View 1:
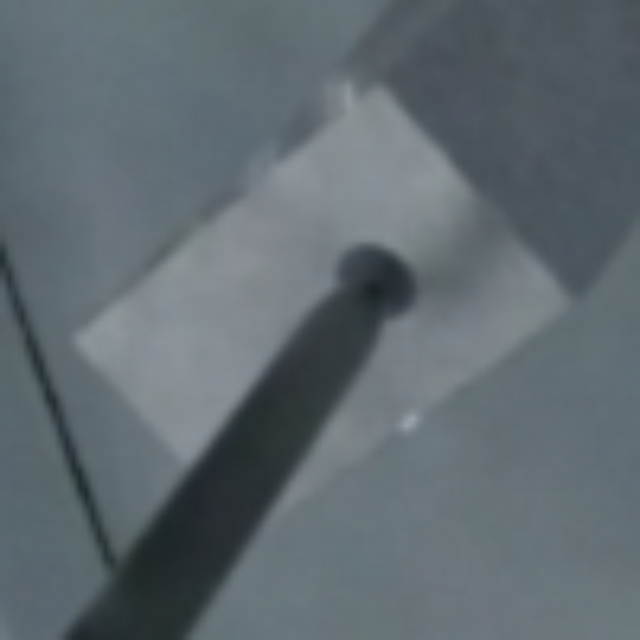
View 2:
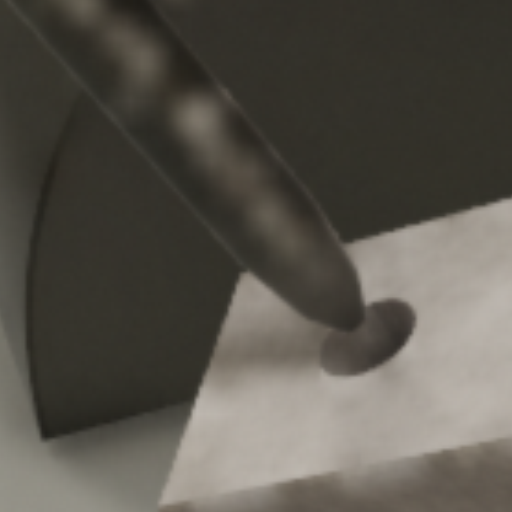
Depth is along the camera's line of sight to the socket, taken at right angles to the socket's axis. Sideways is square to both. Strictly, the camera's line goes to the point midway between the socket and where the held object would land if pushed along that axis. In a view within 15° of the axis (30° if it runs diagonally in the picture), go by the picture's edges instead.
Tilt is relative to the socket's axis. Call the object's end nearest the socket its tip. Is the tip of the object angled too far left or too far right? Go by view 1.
Too far left

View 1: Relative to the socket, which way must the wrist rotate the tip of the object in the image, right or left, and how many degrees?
Right, 3 degrees

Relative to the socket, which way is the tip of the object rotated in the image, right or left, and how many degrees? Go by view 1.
Left, 3 degrees

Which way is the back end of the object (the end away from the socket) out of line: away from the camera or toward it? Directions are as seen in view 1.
Toward it

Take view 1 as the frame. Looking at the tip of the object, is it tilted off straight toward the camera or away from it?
Away
